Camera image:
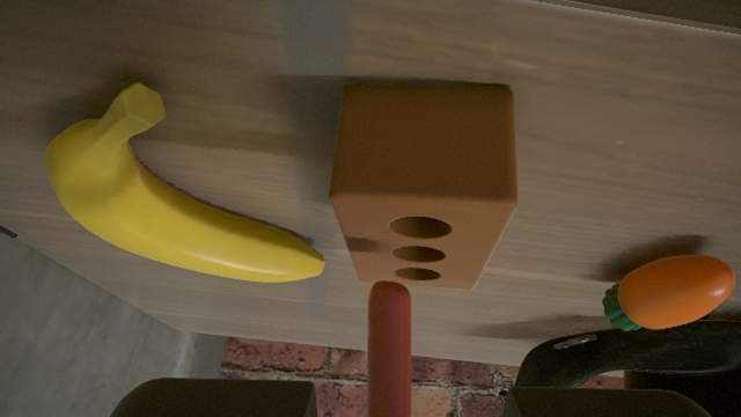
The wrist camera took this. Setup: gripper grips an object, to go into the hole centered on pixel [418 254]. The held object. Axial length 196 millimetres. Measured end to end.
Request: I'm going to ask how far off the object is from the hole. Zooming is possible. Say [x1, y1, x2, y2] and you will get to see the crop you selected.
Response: [240, 127, 530, 417]
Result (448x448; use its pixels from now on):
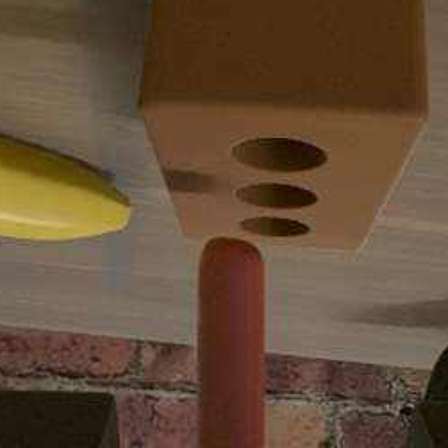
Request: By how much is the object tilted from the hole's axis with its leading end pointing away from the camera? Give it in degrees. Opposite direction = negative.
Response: 2
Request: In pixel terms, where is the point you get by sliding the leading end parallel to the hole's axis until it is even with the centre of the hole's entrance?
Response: (235, 184)
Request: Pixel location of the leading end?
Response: (231, 240)
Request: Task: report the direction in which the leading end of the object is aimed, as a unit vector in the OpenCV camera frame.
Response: [0.10, -0.90, 0.43]
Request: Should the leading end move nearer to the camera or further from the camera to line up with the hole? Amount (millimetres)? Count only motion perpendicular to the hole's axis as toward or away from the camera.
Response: further, 7 mm
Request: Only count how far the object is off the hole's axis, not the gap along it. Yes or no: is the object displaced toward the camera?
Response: Yes
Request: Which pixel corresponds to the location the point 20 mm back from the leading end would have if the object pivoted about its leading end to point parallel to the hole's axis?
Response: (224, 329)
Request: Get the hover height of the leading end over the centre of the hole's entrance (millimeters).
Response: 13 mm
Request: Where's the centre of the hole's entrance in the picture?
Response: (275, 196)
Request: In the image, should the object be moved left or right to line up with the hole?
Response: Right
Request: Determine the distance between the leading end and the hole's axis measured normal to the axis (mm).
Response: 12 mm
